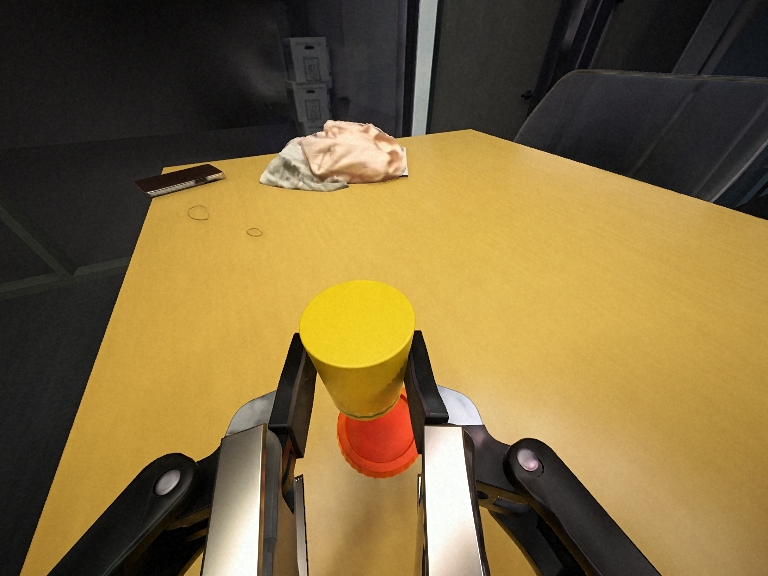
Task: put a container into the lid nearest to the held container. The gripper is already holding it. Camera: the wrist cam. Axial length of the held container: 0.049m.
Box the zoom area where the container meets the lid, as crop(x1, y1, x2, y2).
crop(260, 240, 510, 490)
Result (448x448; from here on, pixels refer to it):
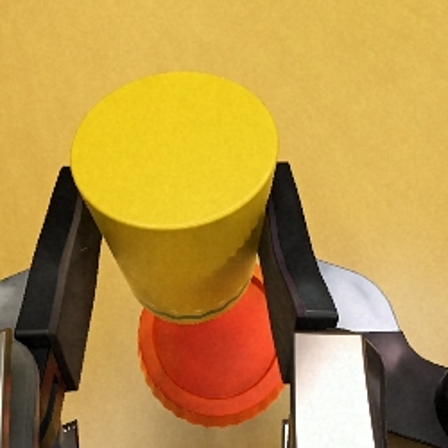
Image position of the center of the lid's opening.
(216, 324)
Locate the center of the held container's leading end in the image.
(190, 258)
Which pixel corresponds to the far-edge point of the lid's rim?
(212, 263)
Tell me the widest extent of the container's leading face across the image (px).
130
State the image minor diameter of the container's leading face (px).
119
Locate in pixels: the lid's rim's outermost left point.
(152, 329)
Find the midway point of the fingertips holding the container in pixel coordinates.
(179, 188)
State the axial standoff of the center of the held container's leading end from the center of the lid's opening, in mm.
31
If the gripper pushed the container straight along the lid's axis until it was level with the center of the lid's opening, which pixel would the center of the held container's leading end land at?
(194, 308)
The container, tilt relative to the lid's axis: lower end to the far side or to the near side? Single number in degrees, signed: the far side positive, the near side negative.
-0.3
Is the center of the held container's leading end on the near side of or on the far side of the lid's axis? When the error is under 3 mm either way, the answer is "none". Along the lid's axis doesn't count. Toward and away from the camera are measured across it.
far side
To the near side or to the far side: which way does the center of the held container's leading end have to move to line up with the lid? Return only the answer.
near side
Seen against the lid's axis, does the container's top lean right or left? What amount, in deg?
1.3 degrees left
